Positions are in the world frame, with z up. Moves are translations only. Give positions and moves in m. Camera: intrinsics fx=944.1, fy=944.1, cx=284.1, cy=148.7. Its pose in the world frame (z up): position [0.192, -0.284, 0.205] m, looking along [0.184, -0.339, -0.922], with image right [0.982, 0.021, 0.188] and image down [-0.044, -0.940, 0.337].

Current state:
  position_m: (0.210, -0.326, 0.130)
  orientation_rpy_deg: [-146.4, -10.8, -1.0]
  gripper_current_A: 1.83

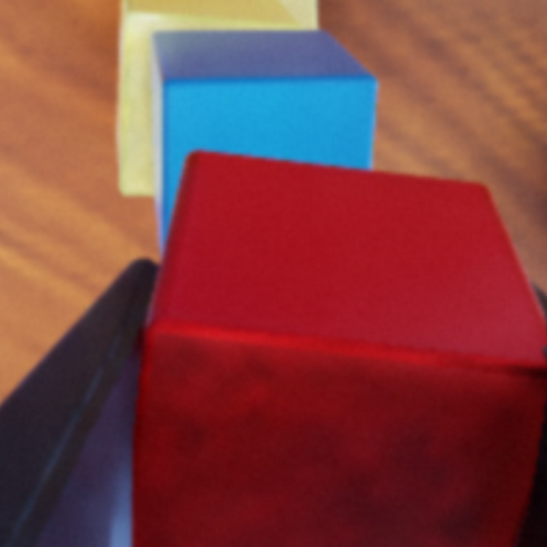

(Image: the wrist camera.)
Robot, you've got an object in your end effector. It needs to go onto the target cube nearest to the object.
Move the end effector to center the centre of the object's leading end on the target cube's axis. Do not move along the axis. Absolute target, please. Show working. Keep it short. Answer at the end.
Now at (0.210, -0.326, 0.130)
Move by (0.001, -0.001, 0.000)
x: 0.210 + 0.001 = 0.211
y: -0.326 - 0.001 = -0.327
z: 0.130 + 0.000 = 0.130
=> (0.211, -0.327, 0.130)

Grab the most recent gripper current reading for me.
1.83 A

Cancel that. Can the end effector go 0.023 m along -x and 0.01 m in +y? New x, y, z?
(0.187, -0.316, 0.130)
